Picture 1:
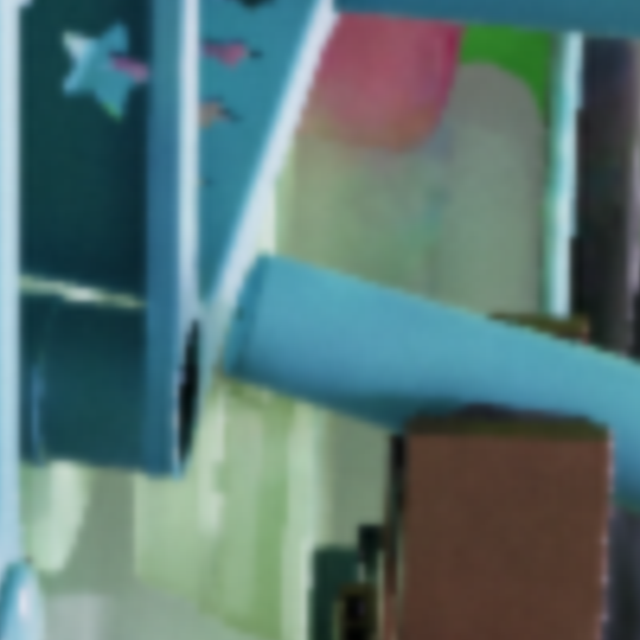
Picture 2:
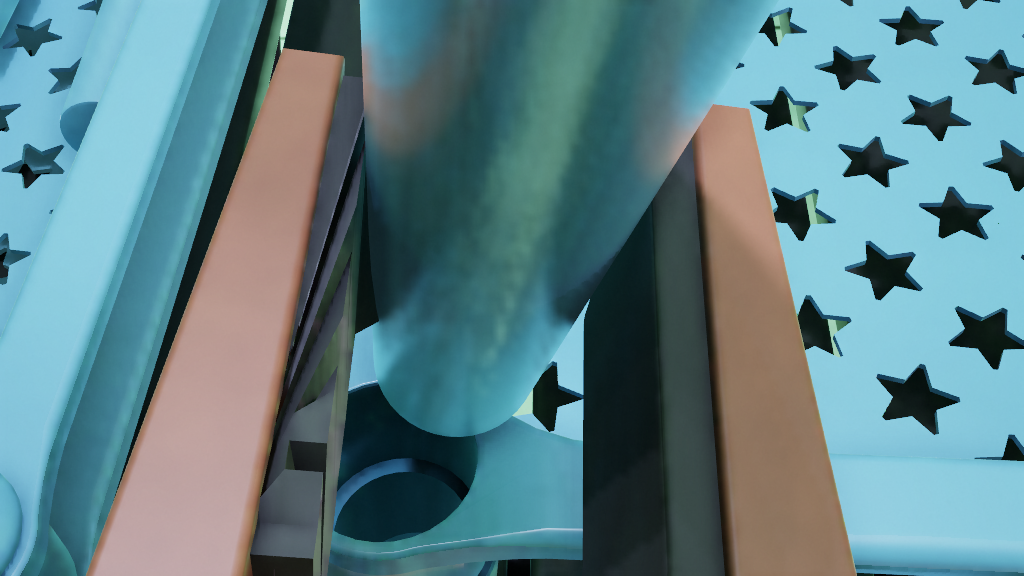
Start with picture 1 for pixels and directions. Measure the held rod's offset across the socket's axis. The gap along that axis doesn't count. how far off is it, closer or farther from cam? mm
farther, 2 mm

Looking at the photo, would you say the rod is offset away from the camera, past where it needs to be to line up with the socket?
Yes

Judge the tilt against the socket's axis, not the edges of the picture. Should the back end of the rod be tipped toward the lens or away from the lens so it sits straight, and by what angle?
Toward the lens, 17°

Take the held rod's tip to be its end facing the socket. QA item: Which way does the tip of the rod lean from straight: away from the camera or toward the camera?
The tip leans 17° toward the camera.

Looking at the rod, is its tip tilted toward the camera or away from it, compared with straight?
toward

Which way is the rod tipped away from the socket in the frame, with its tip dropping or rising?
rising

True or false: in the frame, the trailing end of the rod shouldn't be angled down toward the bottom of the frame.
True

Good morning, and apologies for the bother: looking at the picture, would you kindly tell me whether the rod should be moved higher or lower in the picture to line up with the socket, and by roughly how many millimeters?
Lower, by 12 mm
